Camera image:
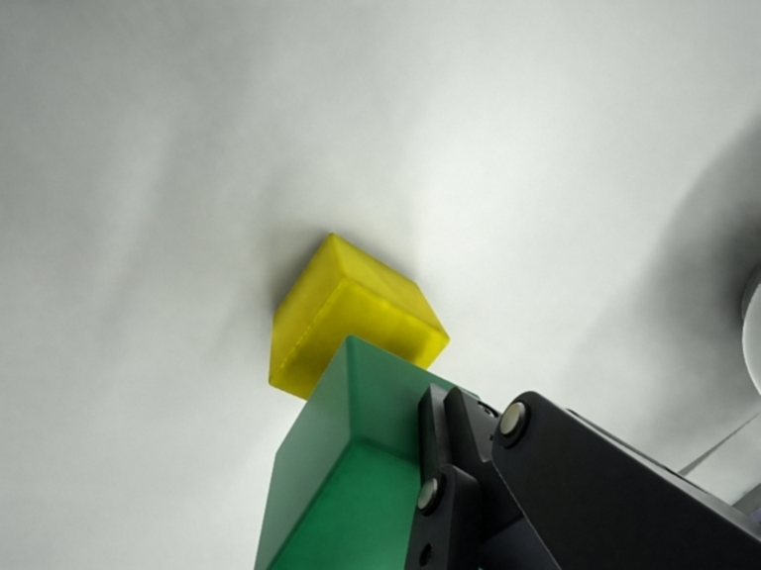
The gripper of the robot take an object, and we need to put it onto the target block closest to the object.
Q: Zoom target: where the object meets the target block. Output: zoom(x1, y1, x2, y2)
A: zoom(180, 130, 620, 570)
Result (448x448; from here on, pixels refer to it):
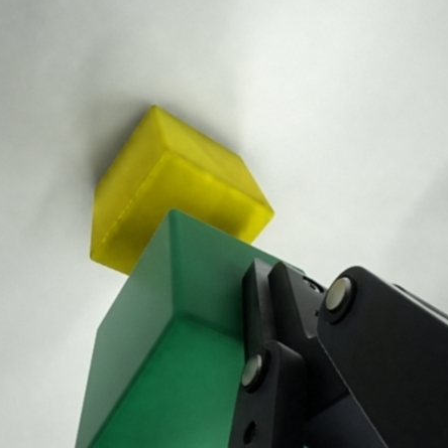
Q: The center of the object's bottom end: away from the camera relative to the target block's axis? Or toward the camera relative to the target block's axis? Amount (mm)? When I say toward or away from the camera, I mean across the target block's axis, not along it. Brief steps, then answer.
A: Leading end at (200, 299), target block at (184, 237)
Gap along the axis ≈ 21.3 mm
Pushed straight on, it lands at (190, 257)
Its miss has a component of 21.1 px away from the camera
Scale that way ≈ 2.22 px/mm
Offset = 21.1 / 2.22 = 9.5 mm
Final answer: away, 9.5 mm
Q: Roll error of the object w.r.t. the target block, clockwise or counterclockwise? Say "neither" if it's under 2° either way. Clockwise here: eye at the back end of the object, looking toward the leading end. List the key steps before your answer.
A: Across its leading end, its midline runs from (131, 269) to (264, 326)
Matched to the target block, that would run from (134, 264) to (260, 330)
So it's rolled about 5° counterclockwise
Final answer: counterclockwise
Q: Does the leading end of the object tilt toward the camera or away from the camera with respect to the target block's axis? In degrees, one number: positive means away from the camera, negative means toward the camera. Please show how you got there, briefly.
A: Leading end at (200, 299)
30 mm back along its center line: (211, 371)
If it were straight, that would be at (221, 380)
The difference has a component of 10.2 px toward the camera
At about 2.55 px/mm, that's 10.2 / 2.55 = 4.0 mm
Its back end leans asin(4.0 / 30) = 8° that way, so its leading end points away from the camera
Final answer: 8
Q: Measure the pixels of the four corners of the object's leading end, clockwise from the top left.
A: (170, 204), (305, 269), (226, 379), (95, 329)
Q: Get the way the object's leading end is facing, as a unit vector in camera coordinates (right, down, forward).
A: [-0.10, -0.32, 0.94]
